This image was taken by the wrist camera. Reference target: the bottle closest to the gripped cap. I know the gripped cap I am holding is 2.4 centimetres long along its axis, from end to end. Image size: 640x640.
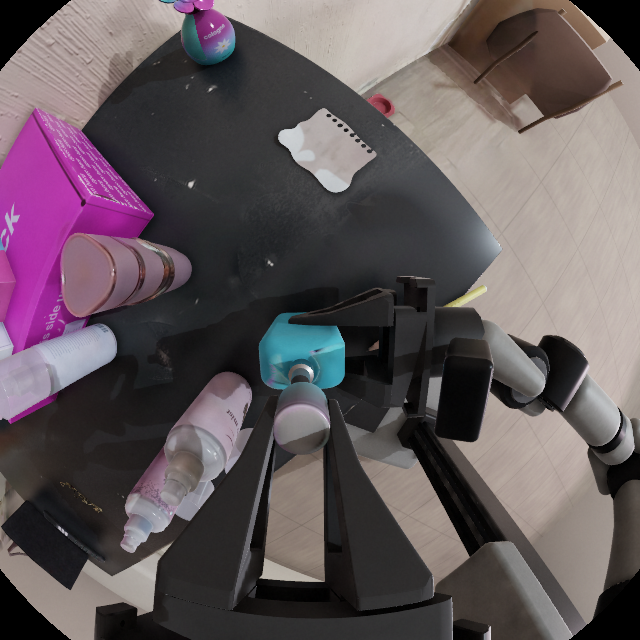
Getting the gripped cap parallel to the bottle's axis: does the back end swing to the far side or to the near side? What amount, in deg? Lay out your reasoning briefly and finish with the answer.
Leading end at (302, 404)
20 mm back along its center line: (301, 426)
If it were straight, that would be at (301, 430)
The difference has a component of 4.0 px to the near side
At about 2.25 px/mm, that's 4.0 / 2.25 = 1.8 mm
Its back end leans asin(1.8 / 20) = 5° that way, so its leading end points to the far side
Final answer: far side, 5 degrees
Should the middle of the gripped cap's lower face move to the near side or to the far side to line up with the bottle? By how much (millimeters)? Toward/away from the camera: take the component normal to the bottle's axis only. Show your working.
Leading end at (302, 404), bottle at (300, 384)
Gap along the axis ≈ 24.2 mm
Pushed straight on, it lands at (303, 382)
Its miss has a component of 1.5 px to the near side
Scale that way ≈ 1.78 px/mm
Offset = 1.5 / 1.78 = 0.8 mm
Final answer: far side, 0.8 mm
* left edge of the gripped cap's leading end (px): (278, 403)
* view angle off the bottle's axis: 24 degrees
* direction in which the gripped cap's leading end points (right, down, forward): [-0.04, -0.10, 0.99]
